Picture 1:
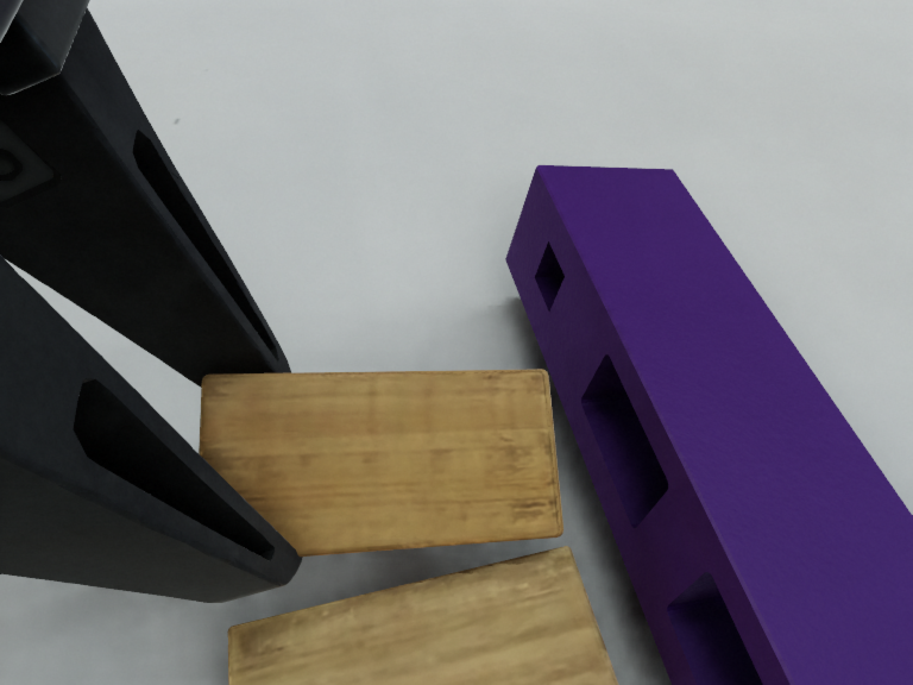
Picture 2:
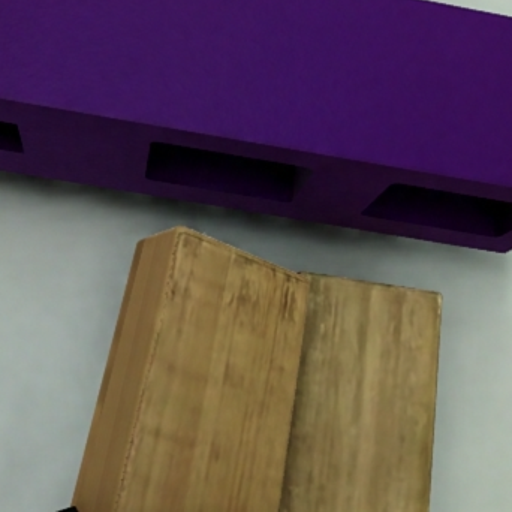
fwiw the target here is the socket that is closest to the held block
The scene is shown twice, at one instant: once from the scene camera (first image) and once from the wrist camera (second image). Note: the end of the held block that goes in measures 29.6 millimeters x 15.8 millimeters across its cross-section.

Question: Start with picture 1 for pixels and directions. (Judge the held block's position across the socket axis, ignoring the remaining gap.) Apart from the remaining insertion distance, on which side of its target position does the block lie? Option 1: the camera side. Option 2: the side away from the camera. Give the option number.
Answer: 1

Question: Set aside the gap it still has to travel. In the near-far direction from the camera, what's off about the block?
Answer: It's too near the camera.

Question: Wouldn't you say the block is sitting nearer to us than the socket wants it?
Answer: Yes

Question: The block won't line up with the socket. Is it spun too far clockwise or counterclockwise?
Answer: It's spun 25° too far clockwise.

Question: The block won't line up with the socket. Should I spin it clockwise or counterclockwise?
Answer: Spin it 25° counterclockwise.

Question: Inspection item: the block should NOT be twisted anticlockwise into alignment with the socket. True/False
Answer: False

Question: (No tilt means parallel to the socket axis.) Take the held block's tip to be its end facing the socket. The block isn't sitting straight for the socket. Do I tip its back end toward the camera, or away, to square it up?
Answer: Toward

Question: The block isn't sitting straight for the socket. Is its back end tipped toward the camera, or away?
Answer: Away

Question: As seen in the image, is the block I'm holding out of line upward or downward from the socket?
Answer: downward

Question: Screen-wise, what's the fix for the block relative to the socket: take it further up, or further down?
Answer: Take it further up on the screen.

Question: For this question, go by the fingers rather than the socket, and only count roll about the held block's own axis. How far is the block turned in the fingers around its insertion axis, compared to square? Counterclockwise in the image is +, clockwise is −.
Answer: -25°

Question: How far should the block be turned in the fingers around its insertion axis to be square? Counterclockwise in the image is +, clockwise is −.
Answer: 25°

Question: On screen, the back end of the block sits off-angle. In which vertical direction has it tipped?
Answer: Up

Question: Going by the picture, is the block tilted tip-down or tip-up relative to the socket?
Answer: tip-down
